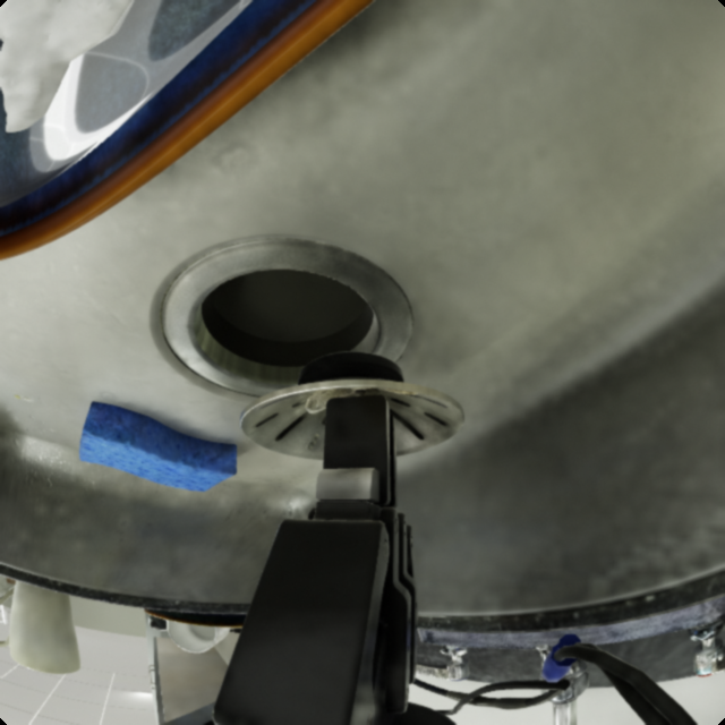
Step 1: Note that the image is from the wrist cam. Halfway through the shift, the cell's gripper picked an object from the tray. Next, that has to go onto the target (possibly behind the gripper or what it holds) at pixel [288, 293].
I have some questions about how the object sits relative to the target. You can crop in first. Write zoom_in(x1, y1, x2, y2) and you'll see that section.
zoom_in(140, 30, 580, 470)
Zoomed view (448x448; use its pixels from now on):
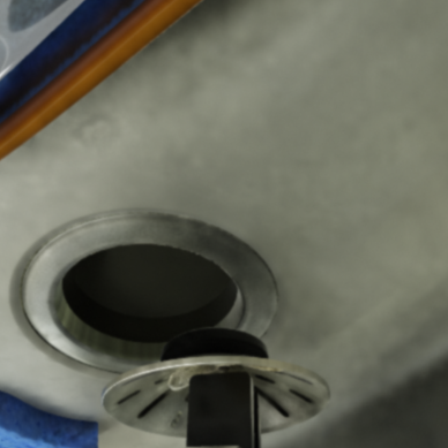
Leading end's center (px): (214, 349)
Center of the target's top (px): (151, 268)
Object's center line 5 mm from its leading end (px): (214, 360)
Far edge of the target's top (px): (155, 317)
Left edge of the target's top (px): (71, 270)
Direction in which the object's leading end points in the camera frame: [-0.04, -0.87, 0.50]
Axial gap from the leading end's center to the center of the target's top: 53 mm
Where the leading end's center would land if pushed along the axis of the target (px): (207, 254)
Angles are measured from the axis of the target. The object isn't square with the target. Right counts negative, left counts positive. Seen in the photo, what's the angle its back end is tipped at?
2.3°
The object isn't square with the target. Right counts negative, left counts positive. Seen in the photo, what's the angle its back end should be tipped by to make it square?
-2.3°
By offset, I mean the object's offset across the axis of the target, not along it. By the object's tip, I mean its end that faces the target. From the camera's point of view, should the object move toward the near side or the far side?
Toward the far side.
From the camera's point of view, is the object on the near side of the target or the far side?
The near side.
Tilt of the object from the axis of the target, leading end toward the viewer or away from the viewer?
Toward
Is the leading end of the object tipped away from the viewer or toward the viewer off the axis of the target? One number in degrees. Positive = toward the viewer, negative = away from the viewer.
3.0
